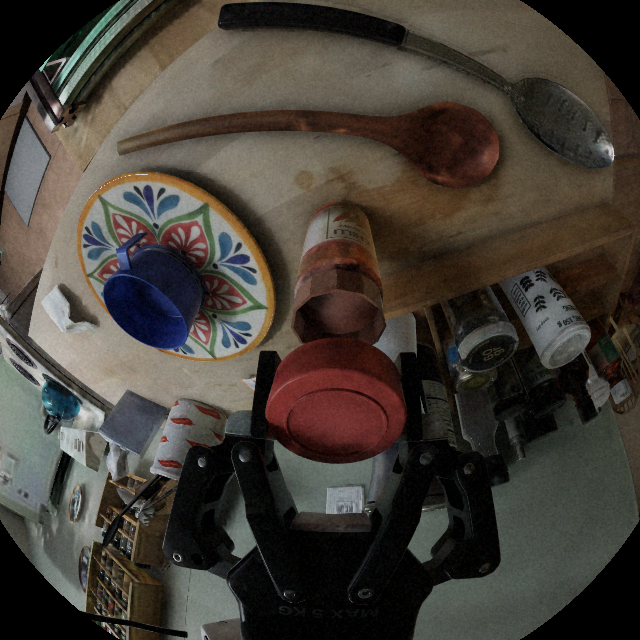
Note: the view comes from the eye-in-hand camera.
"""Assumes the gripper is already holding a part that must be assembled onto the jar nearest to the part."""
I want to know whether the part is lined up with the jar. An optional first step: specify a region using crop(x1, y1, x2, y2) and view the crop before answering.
crop(190, 230, 470, 510)
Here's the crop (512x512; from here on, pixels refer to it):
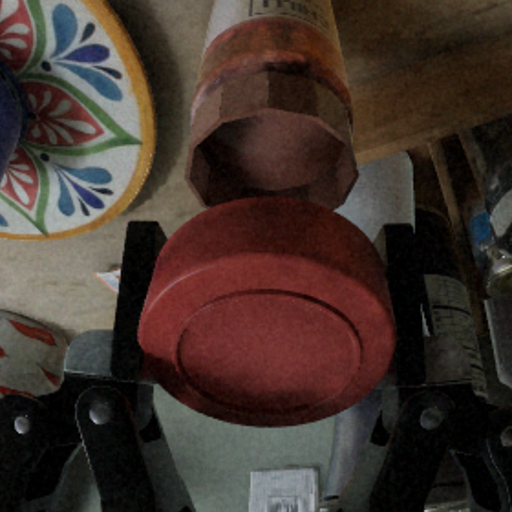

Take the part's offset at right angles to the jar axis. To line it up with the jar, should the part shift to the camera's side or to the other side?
the camera's side

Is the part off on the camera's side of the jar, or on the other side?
the other side

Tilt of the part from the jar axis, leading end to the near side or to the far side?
Far side

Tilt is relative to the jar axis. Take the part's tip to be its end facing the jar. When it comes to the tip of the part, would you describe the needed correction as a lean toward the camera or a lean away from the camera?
Toward

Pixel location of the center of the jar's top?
(271, 177)

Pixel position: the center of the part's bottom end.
(269, 298)

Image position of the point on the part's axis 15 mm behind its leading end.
(267, 343)

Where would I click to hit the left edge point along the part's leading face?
(153, 293)

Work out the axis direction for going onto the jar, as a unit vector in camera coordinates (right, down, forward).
[0.06, -0.71, 0.70]

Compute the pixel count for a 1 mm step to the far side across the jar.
2.4

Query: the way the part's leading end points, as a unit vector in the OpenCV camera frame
[0.08, -0.43, 0.90]

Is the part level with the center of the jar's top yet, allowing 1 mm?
No

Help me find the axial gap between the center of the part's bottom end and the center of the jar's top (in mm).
37.2 mm

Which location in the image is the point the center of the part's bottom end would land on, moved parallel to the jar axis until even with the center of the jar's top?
(271, 183)
